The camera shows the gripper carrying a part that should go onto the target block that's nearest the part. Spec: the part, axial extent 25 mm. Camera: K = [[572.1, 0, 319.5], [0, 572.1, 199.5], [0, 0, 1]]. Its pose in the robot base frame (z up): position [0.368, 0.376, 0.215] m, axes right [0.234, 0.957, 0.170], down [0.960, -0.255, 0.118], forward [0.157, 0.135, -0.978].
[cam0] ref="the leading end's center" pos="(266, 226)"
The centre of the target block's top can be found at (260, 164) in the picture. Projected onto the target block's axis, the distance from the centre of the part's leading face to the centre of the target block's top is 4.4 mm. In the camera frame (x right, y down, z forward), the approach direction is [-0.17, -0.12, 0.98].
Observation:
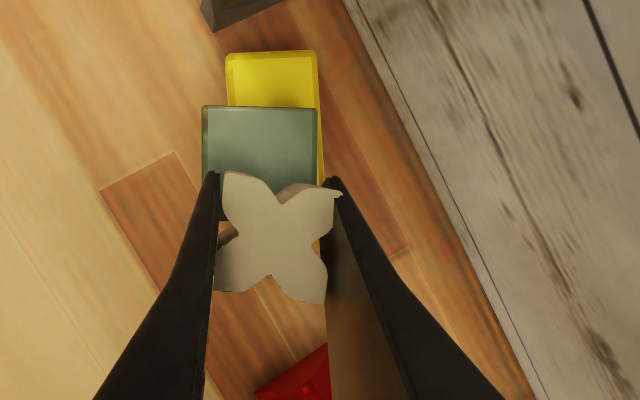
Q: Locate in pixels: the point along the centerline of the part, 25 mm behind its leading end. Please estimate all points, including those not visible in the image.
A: (275, 239)
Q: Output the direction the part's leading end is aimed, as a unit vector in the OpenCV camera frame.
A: [-0.17, -0.07, 0.98]
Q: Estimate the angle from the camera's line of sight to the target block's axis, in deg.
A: 5.1 deg
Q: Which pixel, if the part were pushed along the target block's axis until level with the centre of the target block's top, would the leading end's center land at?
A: (265, 223)
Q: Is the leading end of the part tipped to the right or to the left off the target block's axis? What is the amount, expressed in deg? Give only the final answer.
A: right, 0.2 deg
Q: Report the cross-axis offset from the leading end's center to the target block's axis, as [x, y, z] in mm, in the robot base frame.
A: [-15.1, 2.6, 0.0]
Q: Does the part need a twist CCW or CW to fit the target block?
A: It needs a 9.3° twist CCW.
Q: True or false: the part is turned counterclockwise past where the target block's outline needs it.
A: False
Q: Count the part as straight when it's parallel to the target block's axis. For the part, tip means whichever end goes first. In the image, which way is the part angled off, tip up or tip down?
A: Tip down
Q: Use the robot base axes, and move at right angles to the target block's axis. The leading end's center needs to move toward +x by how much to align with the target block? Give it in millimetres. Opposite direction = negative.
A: -15
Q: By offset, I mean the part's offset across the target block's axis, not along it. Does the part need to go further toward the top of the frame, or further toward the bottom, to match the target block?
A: Further toward the top
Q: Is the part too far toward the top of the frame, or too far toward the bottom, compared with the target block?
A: Too far toward the bottom
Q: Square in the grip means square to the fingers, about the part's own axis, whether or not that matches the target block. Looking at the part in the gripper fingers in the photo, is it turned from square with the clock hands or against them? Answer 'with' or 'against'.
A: with
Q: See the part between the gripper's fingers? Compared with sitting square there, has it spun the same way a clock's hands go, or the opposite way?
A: It has spun the same way as a clock's hands, by 7.3°.
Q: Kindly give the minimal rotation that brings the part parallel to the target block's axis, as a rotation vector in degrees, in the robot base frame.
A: [0, 3, 0]
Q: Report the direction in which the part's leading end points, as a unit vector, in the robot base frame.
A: [0.05, -0.01, -1.00]
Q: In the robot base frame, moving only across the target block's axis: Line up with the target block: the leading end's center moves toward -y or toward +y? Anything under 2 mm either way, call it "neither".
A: +y
